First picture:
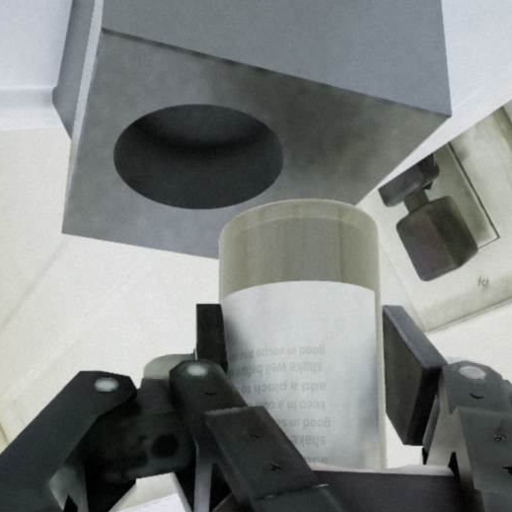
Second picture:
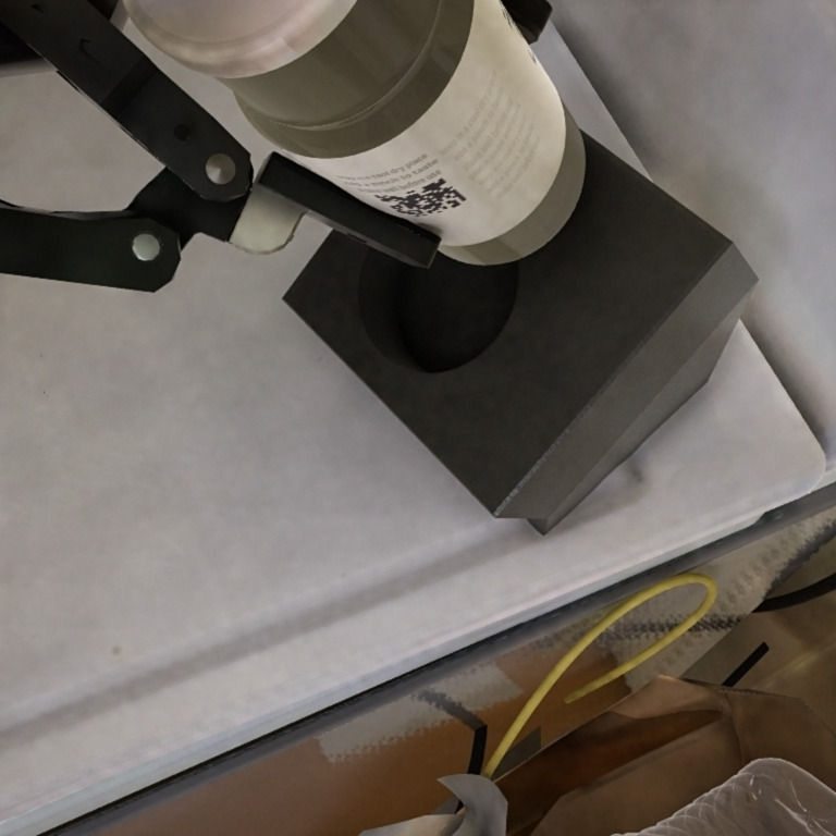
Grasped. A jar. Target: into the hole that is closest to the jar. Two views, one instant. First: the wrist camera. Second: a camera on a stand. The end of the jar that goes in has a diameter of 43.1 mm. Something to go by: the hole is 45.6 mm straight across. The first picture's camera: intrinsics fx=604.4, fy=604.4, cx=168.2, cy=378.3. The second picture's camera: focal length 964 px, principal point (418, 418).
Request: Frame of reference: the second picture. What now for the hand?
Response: Tilt the jar's tail end 6° to the left, pivoting on its leading end. Move the jar 22.8 mm to the left and 20.1 mm toward the bottom of the picture. Then push it straight in.
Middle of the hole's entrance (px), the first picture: (197, 163)
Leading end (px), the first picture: (296, 230)
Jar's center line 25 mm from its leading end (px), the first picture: (297, 317)
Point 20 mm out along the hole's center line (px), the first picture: (195, 230)
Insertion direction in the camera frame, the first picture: [0.05, -0.96, 0.27]
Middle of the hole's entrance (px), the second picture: (434, 284)
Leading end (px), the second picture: (496, 176)
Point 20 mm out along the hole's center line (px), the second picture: (396, 265)
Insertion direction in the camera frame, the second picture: [0.47, 0.10, 0.88]
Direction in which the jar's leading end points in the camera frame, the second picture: [0.38, 0.07, 0.92]
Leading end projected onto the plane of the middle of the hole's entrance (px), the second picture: (517, 193)
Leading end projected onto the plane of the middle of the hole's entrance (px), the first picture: (296, 189)
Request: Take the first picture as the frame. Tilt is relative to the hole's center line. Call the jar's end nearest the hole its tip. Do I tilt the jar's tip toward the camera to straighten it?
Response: No.
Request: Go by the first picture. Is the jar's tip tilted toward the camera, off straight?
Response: Yes.
